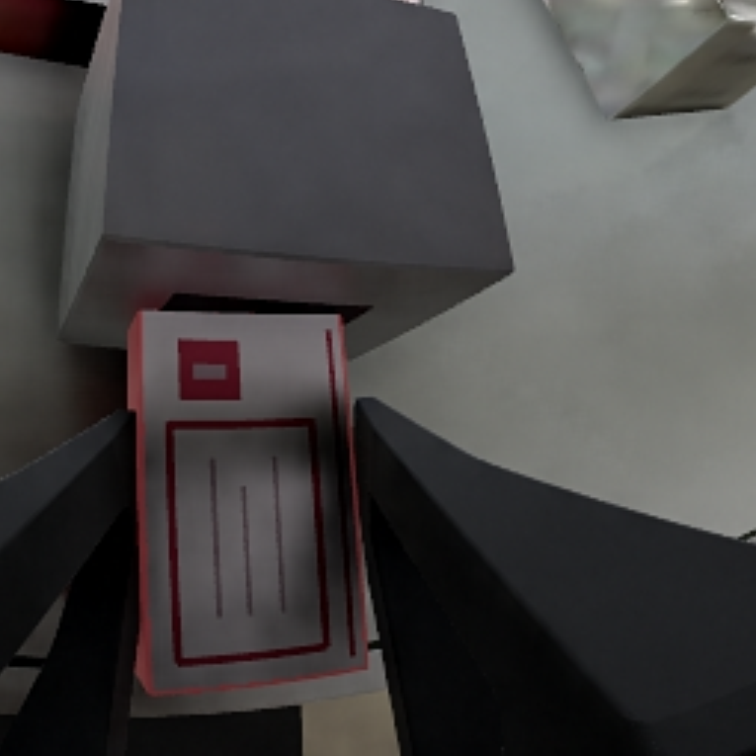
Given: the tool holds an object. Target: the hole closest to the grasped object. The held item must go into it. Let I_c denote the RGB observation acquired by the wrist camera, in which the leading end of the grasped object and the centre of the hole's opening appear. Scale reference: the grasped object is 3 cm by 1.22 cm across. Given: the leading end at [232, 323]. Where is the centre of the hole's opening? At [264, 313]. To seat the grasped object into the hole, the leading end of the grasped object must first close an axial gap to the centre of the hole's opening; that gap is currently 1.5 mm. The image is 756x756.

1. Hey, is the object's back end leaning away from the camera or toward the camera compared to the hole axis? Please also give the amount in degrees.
away, 2 degrees
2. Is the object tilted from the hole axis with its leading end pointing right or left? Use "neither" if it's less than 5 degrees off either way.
neither
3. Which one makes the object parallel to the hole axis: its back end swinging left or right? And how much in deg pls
left, 1 degree
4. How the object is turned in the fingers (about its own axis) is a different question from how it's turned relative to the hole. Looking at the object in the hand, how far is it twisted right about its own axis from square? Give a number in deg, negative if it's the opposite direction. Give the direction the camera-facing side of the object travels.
18
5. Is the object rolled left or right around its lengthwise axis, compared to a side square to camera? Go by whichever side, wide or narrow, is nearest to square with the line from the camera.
right
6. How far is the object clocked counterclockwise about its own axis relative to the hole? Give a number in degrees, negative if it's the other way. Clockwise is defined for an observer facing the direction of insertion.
4
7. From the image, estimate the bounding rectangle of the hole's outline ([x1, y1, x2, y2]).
[153, 292, 376, 329]
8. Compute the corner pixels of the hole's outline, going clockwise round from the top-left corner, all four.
[175, 292], [376, 306], [337, 329], [153, 317]
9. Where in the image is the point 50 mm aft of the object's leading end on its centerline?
[249, 657]
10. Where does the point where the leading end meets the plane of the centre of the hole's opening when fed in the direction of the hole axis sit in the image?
[232, 313]
